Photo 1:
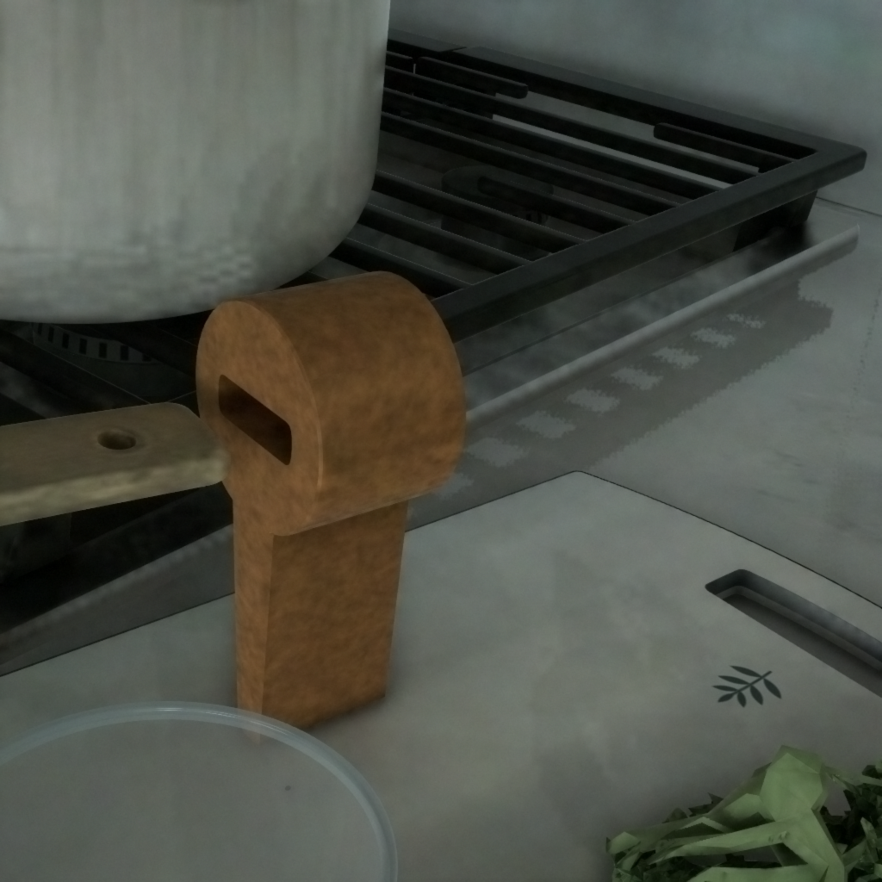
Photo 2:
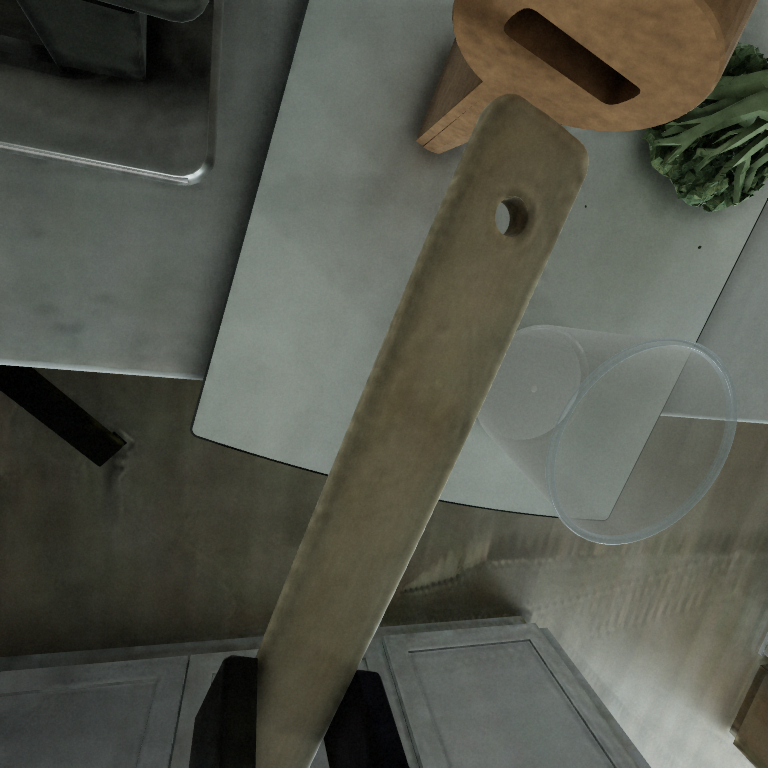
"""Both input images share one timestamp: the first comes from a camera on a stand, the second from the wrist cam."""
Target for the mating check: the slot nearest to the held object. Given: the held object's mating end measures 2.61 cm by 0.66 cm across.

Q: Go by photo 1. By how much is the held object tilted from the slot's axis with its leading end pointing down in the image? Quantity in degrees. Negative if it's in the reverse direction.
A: 4
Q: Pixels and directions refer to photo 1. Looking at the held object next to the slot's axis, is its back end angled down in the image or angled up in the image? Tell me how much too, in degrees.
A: Up, 4 deg
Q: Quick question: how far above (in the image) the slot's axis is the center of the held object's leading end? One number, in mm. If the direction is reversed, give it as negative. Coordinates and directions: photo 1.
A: -1.8
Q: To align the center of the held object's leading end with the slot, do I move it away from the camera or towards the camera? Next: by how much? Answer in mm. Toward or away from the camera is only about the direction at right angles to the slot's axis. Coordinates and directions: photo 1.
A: Towards, 0.3 mm
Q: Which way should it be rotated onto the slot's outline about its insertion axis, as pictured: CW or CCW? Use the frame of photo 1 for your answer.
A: CCW
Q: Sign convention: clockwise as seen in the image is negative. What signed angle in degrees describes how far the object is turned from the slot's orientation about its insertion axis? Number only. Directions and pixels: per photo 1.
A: -3
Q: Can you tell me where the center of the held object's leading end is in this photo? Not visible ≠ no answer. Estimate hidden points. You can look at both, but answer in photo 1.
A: (211, 438)
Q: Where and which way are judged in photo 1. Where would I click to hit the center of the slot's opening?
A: (253, 418)
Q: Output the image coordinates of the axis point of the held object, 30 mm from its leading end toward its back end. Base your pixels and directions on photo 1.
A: (67, 463)
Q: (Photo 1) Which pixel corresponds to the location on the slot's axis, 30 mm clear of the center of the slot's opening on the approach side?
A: (118, 452)
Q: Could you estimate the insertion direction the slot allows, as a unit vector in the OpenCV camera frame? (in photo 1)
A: [0.79, -0.22, 0.57]
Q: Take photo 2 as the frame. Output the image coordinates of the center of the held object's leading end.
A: (546, 120)
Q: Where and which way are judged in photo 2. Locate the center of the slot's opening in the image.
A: (572, 61)
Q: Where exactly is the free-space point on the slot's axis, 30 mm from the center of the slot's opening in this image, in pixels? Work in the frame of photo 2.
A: (505, 216)
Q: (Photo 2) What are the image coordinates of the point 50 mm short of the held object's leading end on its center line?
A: (443, 353)
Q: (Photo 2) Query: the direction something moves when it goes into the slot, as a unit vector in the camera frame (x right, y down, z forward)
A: [0.37, -0.91, -0.18]
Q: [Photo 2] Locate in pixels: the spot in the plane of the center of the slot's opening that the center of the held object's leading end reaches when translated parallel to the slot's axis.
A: (569, 66)
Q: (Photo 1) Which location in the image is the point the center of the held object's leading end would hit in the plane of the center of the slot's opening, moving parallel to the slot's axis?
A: (255, 427)
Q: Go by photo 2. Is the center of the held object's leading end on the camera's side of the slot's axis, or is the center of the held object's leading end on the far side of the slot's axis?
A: Far side
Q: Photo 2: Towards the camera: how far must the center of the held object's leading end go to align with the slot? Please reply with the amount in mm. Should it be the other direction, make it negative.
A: 1.8
